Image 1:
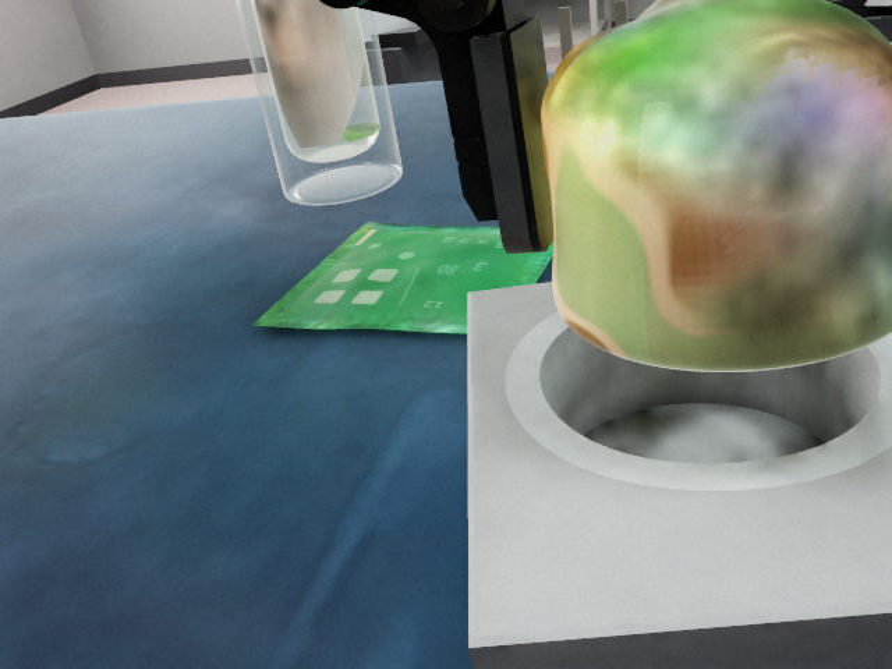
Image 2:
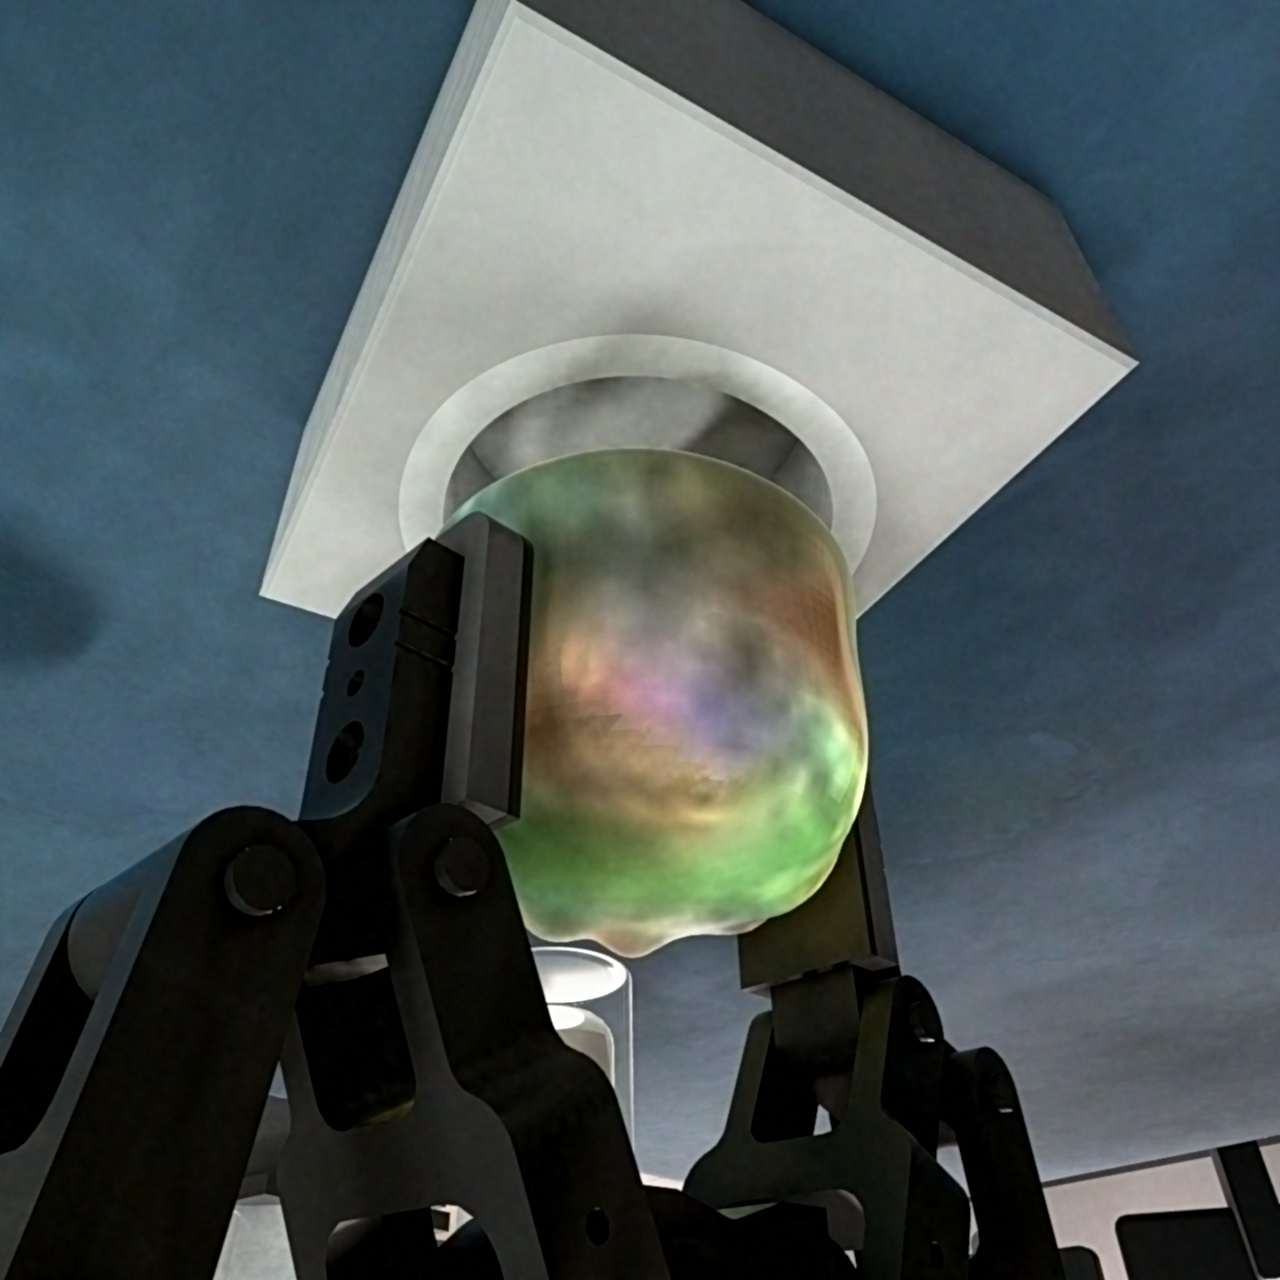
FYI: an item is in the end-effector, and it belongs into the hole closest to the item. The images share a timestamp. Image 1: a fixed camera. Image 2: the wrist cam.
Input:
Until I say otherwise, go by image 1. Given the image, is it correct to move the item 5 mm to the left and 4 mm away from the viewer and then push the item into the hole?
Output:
Not yet. Swing the item's rear end 3° to the right and 3° toward the viewer, pivoting on its leading end. Then make that move, and slide it straight in.
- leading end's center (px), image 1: [729, 293]
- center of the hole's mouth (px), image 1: [700, 364]
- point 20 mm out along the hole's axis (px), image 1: [700, 272]
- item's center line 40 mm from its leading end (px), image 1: [721, 65]
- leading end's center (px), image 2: [633, 586]
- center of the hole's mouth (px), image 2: [638, 532]
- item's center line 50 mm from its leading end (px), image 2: [642, 915]
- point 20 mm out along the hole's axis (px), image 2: [640, 626]
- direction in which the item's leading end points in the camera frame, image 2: [-0.02, -0.82, 0.57]
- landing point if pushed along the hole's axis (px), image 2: [632, 503]
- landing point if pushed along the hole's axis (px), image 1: [728, 375]
